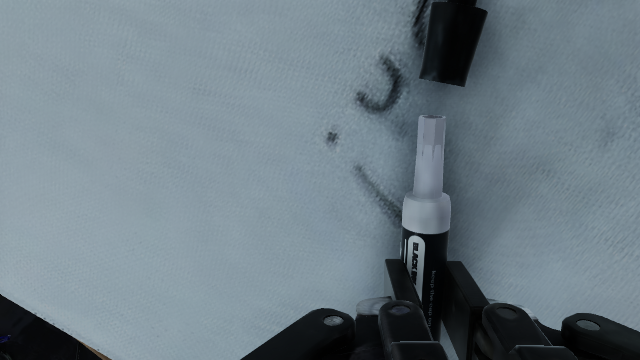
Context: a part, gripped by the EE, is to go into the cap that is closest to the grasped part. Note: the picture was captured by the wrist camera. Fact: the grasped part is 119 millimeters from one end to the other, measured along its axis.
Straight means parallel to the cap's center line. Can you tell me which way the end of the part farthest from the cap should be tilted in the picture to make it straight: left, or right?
Left
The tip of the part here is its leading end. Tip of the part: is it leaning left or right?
Left.
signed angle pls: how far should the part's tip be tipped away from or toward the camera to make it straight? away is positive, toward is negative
+4°
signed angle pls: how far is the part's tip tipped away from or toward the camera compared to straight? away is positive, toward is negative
-4°
